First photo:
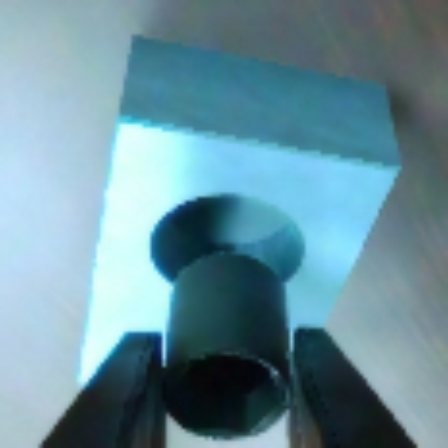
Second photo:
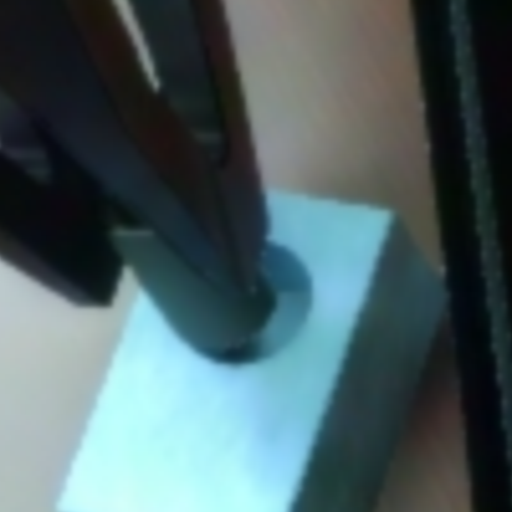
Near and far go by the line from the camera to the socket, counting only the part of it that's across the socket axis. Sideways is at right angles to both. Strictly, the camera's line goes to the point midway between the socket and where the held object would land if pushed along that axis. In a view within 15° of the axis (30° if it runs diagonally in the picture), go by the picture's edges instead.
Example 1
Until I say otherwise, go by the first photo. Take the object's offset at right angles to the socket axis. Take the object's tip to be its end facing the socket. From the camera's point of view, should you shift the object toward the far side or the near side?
The near side
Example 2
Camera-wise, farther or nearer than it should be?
Farther
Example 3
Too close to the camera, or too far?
Too far.
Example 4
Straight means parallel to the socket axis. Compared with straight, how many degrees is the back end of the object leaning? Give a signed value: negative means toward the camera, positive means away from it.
-13°
